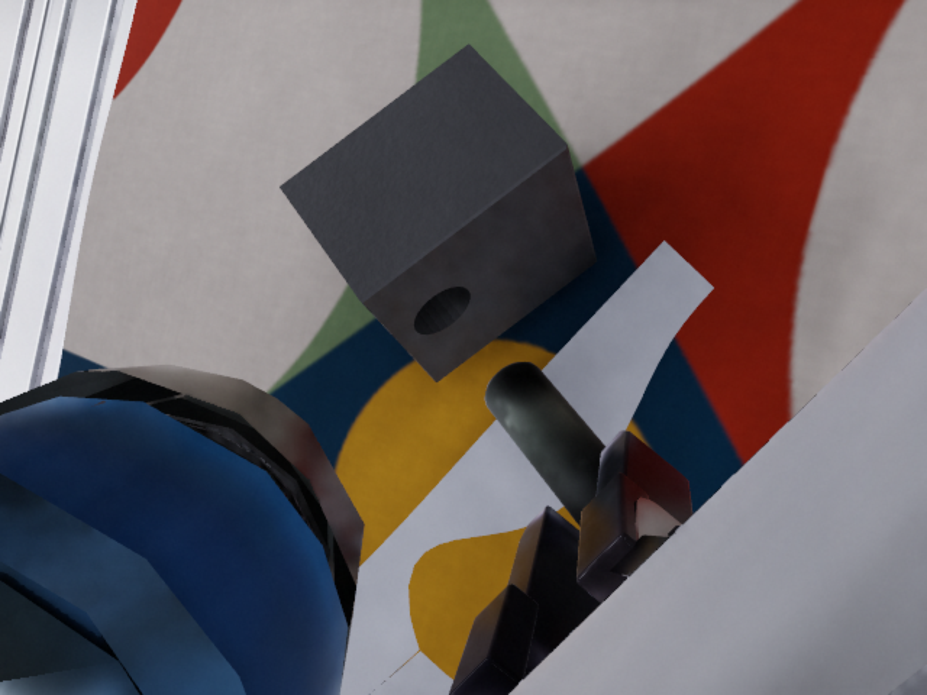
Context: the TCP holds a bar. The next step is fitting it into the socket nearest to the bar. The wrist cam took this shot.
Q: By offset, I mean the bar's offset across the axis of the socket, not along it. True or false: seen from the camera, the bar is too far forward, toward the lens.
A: False
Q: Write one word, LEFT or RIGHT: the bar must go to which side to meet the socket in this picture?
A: LEFT
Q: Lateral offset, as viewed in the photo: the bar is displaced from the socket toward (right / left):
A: Right
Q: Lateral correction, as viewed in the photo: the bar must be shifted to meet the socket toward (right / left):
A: Left
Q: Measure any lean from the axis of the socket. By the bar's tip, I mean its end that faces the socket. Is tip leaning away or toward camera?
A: away
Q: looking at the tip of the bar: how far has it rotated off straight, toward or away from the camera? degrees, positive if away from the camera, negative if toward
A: +5°
